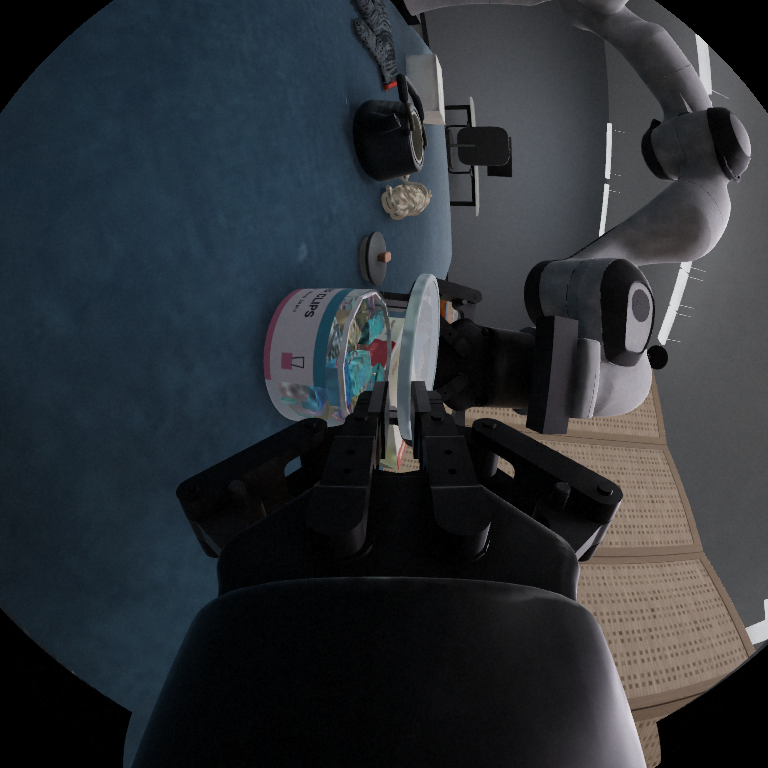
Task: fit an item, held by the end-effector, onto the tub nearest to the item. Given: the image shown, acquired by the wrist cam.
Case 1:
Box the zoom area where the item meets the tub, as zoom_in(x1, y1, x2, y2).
zoom_in(190, 160, 530, 500)
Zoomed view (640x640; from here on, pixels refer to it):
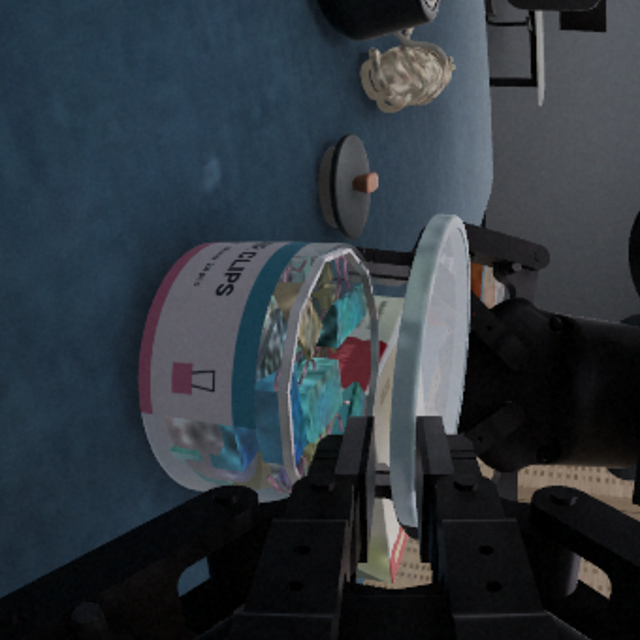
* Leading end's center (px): [429, 370]
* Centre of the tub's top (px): [343, 380]
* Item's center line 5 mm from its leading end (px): [444, 372]
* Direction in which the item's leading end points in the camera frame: [-0.96, -0.13, 0.27]
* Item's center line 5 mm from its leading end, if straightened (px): [444, 371]
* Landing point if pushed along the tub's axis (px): [334, 362]
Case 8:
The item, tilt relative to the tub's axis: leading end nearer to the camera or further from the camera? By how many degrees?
1.3 degrees nearer
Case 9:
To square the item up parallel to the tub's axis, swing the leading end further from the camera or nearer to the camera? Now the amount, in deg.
1.3 degrees further
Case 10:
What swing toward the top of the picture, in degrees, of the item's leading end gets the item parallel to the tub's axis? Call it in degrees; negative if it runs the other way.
-1.4
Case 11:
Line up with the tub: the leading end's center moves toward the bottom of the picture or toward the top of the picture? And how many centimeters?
0.59 cm down
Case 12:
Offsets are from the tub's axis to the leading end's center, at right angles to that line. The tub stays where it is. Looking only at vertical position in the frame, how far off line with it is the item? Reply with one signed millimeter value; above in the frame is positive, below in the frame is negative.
+5.9 mm
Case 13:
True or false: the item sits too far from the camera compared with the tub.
False
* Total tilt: 1.9 degrees
